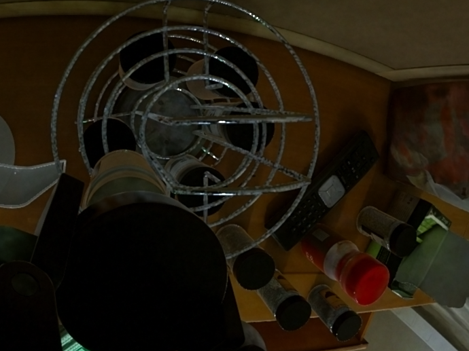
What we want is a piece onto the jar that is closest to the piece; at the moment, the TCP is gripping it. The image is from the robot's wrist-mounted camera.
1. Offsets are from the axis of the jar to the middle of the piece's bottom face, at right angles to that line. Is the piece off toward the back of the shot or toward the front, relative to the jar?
Toward the front

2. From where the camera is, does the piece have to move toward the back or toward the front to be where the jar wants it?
back

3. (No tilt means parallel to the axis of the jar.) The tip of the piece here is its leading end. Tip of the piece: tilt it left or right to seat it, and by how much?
Right by 7°

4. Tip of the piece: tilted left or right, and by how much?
Left by 7°
